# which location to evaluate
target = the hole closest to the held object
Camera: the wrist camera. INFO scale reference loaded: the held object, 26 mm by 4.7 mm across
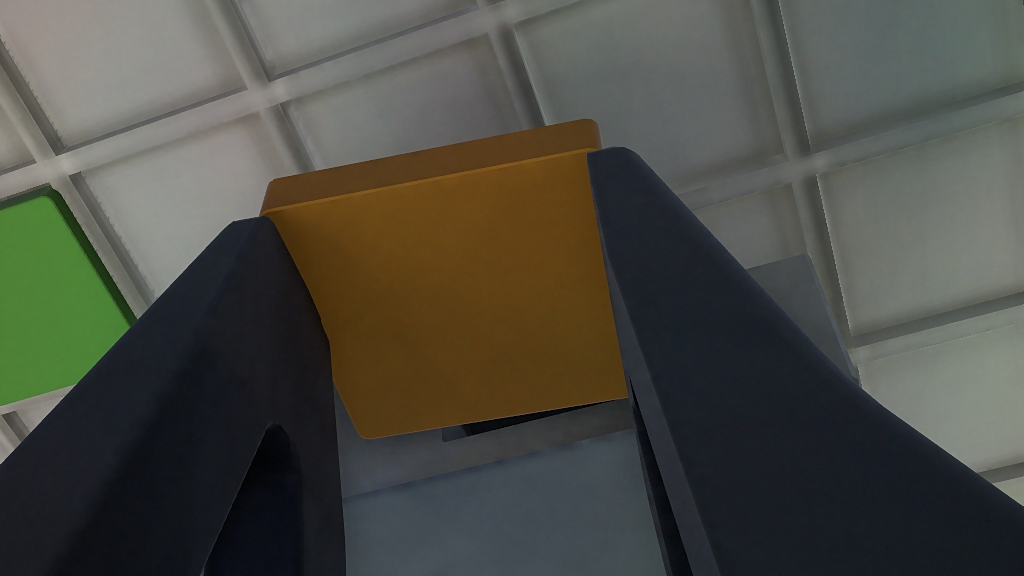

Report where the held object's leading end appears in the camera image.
(500, 400)
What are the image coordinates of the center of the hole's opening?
(579, 381)
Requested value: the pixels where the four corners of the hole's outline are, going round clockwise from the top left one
(443, 391), (717, 320), (731, 371), (441, 443)
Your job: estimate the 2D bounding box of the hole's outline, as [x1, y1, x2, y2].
[441, 320, 731, 443]
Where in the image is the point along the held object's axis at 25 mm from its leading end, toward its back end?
(429, 174)
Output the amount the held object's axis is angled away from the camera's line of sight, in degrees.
44°
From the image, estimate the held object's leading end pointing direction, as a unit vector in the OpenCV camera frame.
[0.20, 0.74, 0.64]
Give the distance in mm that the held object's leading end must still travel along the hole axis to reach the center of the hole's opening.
5 mm
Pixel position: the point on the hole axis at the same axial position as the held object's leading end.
(565, 349)
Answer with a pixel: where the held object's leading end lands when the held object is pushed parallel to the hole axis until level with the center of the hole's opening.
(517, 432)
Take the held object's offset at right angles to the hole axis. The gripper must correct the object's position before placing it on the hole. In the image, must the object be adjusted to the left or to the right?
To the right
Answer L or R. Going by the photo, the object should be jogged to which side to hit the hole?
R
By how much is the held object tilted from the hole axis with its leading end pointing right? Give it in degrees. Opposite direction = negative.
-7
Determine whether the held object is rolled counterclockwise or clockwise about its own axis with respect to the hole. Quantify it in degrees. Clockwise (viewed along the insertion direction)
0°
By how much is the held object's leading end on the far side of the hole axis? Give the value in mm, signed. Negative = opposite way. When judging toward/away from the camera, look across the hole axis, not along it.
-2
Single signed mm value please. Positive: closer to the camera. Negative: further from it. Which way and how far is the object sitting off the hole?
2
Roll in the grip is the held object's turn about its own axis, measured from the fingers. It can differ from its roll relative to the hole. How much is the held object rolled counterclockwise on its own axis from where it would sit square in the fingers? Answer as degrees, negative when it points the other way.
-1
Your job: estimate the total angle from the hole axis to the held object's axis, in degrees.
7°
